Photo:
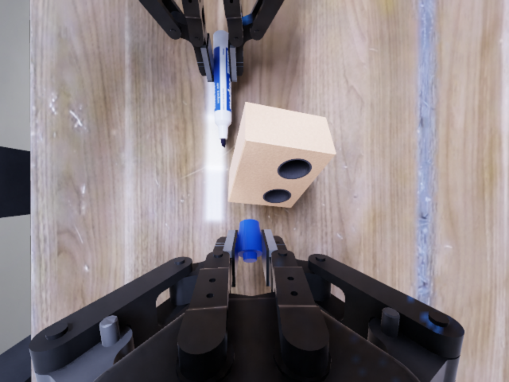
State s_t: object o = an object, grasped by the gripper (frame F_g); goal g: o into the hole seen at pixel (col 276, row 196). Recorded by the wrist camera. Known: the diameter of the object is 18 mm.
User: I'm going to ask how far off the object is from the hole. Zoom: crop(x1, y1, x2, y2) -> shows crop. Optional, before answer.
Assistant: crop(180, 150, 330, 300)
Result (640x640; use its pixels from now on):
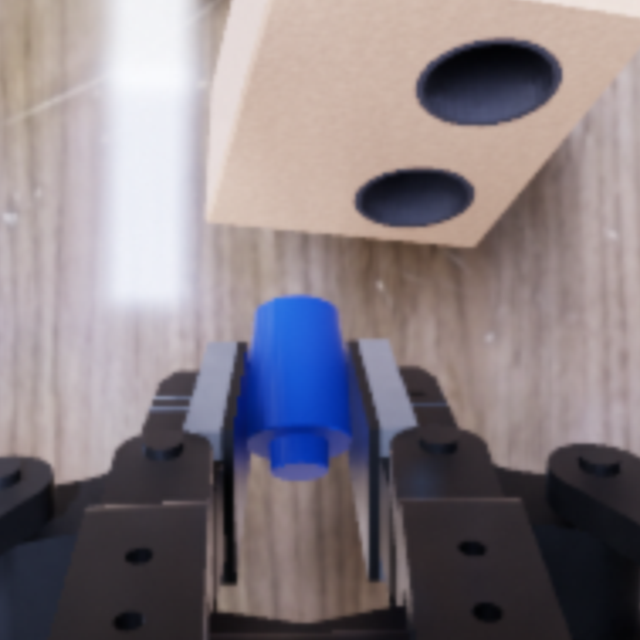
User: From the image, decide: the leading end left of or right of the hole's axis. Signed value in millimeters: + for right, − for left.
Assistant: -23.0
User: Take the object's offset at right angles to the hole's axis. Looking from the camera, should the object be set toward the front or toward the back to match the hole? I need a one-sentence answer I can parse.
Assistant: It should be set toward the back.
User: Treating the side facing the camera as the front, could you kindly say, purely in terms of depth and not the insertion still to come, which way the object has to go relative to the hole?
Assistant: Toward the back
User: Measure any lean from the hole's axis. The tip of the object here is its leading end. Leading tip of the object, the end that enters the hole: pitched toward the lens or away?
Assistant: Away
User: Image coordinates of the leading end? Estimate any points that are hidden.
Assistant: (296, 314)
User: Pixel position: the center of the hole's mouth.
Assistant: (414, 199)
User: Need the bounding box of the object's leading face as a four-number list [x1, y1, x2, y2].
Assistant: [253, 294, 339, 333]
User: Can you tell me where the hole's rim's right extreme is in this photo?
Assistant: (467, 196)
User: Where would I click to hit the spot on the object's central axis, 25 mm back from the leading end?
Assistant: (299, 452)
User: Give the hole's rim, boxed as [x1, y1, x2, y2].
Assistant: [360, 171, 467, 224]
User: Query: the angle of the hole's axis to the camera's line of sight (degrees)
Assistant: 60 deg
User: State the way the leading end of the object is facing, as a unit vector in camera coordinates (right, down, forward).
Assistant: [-0.03, -0.82, 0.58]
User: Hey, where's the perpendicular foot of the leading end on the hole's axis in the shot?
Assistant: (424, 321)
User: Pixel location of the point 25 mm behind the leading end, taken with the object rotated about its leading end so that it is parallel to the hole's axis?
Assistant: (298, 455)
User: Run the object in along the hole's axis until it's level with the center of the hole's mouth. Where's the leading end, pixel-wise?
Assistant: (295, 190)
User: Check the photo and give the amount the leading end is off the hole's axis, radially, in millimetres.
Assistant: 23.7 mm
